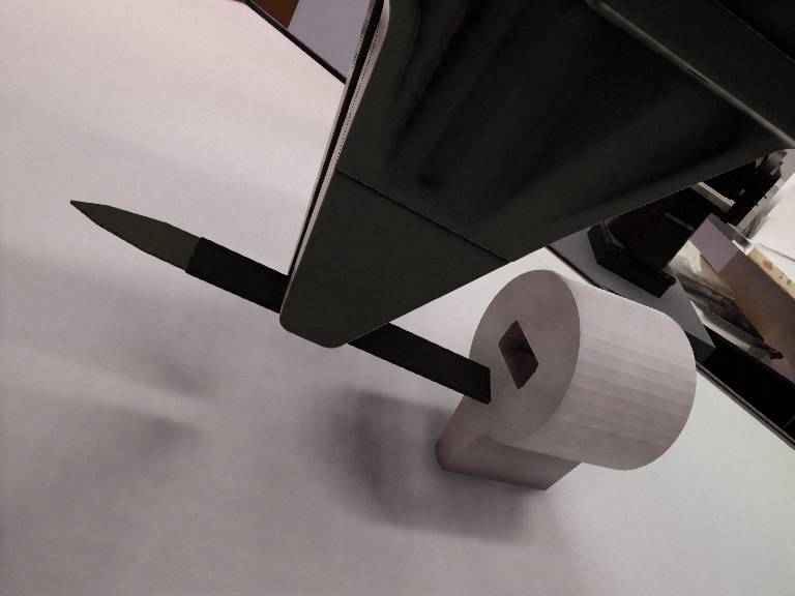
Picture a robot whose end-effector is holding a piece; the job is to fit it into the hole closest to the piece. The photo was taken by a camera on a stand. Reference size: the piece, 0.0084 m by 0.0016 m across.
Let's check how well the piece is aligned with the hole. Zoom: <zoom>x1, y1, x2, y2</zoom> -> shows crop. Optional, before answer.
<zoom>320, 260, 550, 490</zoom>
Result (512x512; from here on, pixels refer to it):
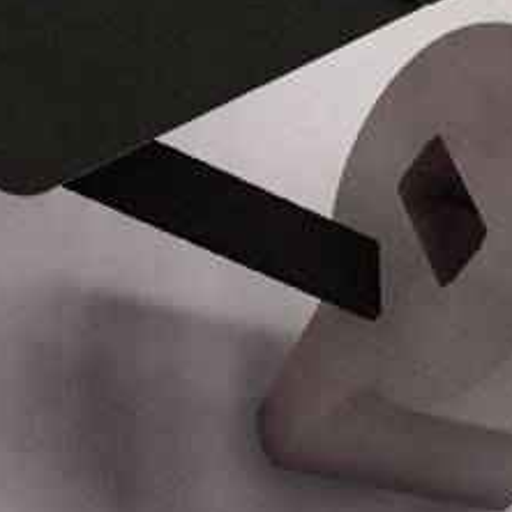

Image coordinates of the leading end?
[377, 281]

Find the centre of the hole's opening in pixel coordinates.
[440, 209]

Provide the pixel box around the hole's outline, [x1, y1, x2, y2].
[395, 130, 490, 292]

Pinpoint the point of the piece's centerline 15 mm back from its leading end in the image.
[230, 215]

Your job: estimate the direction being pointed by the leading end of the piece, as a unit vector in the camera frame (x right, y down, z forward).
[0.86, 0.41, 0.30]

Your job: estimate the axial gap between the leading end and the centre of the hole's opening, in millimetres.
4.9

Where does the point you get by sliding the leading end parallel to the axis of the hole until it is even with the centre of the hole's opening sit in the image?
[422, 293]

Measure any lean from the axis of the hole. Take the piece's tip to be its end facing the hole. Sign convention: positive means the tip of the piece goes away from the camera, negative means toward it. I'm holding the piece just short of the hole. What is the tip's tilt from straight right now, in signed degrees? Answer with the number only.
-6

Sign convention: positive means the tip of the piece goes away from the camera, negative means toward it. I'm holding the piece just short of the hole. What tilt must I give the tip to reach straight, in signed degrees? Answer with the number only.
6

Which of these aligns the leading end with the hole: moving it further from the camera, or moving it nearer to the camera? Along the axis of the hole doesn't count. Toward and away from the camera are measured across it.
Further

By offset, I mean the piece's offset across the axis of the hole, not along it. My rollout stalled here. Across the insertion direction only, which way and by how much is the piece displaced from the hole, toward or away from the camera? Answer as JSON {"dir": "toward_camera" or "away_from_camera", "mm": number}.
{"dir": "toward_camera", "mm": 0.7}

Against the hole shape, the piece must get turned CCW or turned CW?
CCW

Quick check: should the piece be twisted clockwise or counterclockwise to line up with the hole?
counterclockwise

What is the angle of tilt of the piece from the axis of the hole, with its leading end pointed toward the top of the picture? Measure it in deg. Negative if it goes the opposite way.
-8

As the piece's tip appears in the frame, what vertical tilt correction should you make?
Tip tilted up
